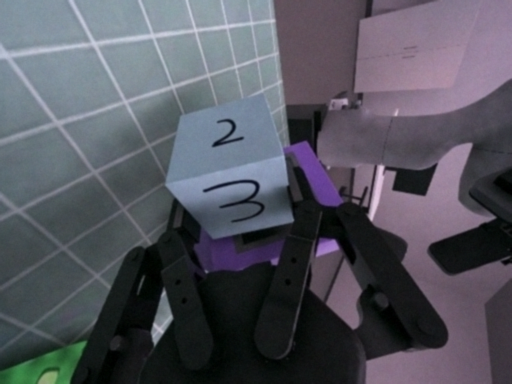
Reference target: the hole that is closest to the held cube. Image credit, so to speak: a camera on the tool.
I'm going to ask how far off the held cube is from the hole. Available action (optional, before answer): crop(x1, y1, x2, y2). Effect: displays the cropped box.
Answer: crop(140, 50, 370, 280)
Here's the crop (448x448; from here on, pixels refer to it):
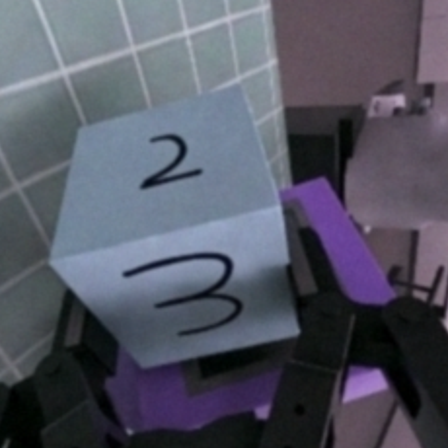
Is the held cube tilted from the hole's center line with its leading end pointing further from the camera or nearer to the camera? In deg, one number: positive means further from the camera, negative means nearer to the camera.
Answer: -6
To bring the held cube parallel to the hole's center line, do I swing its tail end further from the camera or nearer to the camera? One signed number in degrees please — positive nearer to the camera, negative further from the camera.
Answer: 6
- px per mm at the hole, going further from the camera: 1.8
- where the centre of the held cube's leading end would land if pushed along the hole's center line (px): (214, 291)
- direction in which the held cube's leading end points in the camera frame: [0.21, 0.60, 0.77]
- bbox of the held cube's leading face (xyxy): [142, 215, 299, 369]
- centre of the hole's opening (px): (249, 284)
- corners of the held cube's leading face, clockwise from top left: (144, 245), (266, 215), (299, 336), (142, 369)
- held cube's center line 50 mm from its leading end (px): (177, 202)
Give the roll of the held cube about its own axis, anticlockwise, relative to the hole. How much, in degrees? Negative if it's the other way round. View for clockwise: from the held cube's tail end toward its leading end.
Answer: -7
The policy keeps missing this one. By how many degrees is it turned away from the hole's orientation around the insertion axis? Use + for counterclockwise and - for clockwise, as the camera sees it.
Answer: -7°
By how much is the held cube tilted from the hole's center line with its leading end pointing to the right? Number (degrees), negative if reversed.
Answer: 0
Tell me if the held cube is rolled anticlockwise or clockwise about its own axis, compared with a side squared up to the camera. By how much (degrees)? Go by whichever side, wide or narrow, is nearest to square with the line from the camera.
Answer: clockwise, 12°
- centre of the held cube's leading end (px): (211, 284)
